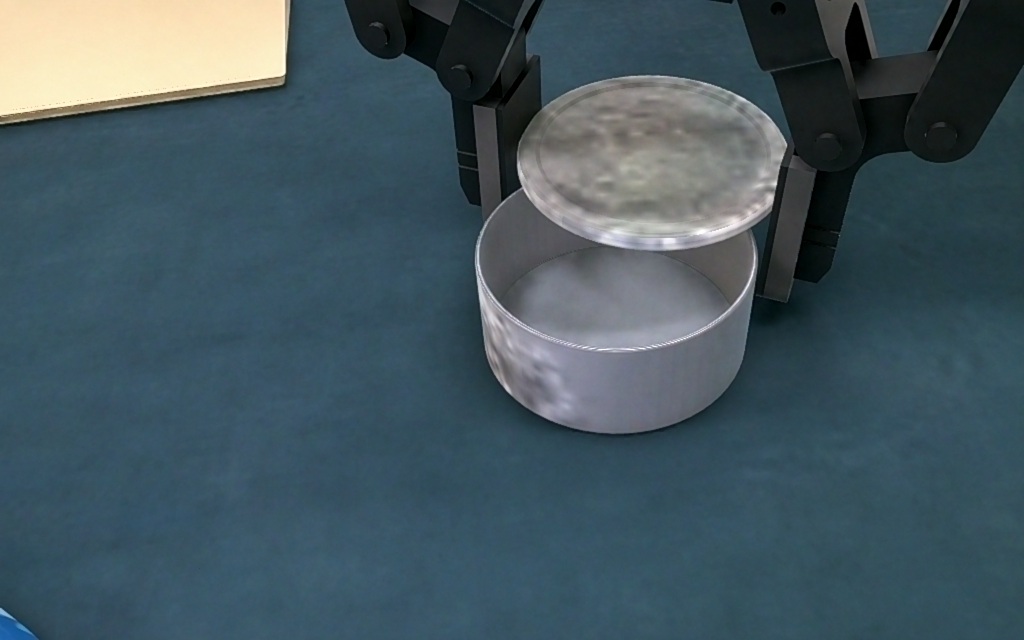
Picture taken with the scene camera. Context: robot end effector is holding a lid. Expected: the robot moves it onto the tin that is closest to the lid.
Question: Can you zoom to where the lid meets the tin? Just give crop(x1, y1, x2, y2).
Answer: crop(380, 0, 920, 540)
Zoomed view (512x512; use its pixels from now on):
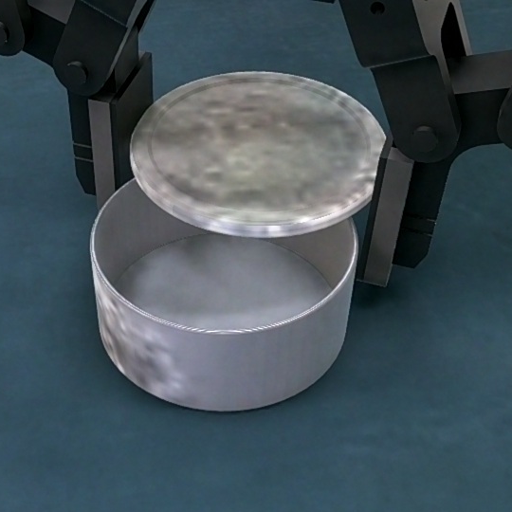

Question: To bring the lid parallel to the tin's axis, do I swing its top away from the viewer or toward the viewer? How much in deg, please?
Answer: Away, 1°

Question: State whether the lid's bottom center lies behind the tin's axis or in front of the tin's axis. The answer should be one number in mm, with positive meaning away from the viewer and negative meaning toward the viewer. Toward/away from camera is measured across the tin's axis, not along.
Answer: 25.2

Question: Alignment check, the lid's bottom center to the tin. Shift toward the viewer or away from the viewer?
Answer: Toward

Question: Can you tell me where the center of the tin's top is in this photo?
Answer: (222, 234)

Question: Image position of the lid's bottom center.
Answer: (257, 152)

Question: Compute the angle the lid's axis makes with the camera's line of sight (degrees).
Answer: 53°

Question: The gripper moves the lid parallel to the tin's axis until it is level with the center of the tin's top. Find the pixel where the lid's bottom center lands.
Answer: (256, 163)
